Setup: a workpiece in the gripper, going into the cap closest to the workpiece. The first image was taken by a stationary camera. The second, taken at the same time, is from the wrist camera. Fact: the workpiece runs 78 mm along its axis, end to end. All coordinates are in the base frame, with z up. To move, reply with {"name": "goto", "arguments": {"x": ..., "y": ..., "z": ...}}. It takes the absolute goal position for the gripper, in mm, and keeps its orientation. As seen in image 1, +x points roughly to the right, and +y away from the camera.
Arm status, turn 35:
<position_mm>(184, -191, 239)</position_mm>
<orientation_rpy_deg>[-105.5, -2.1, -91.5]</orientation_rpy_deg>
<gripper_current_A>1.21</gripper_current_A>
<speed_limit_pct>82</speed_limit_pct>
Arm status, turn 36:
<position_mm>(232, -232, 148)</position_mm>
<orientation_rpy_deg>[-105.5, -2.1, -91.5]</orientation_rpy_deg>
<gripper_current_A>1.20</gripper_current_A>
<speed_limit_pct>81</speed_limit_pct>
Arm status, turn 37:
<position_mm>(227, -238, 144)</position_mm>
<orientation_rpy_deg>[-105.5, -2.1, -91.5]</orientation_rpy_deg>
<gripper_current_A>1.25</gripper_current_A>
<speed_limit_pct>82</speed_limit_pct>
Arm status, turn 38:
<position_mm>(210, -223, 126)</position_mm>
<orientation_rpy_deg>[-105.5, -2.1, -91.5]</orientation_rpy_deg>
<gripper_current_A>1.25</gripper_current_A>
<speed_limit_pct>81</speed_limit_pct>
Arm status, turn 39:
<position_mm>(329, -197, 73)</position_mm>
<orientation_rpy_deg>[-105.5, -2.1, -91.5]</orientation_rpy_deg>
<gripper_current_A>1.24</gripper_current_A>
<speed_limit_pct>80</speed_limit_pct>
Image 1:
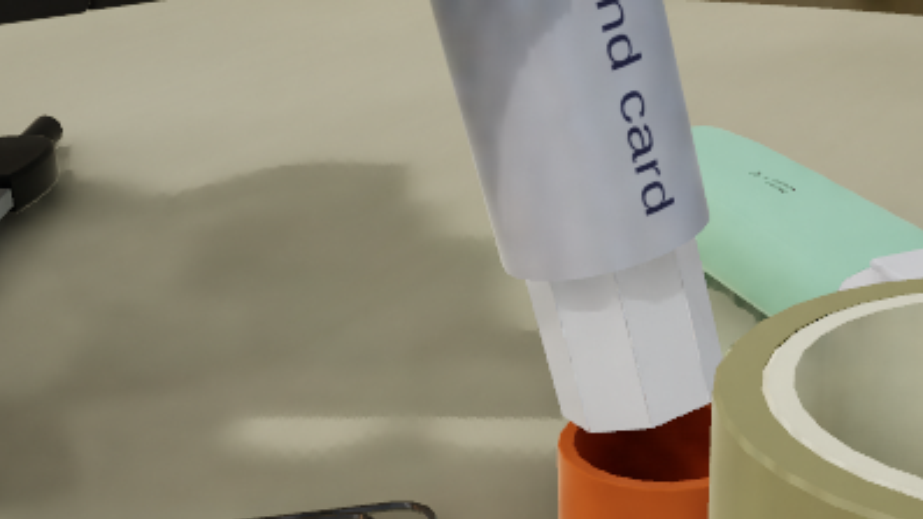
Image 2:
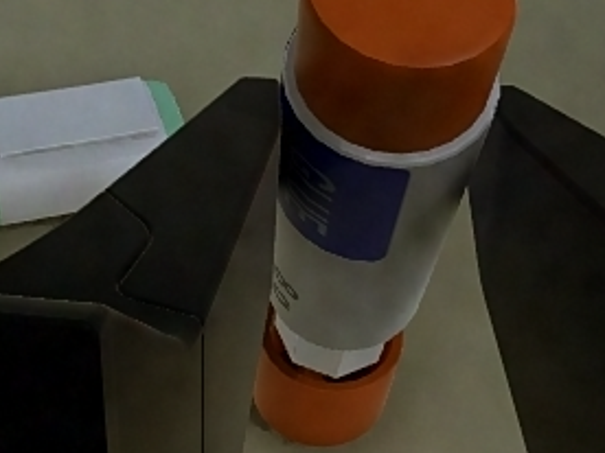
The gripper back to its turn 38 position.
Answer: {"name": "goto", "arguments": {"x": 210, "y": -223, "z": 126}}
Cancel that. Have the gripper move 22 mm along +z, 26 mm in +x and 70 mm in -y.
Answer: {"name": "goto", "arguments": {"x": 355, "y": -267, "z": 95}}
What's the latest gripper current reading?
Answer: 1.24 A
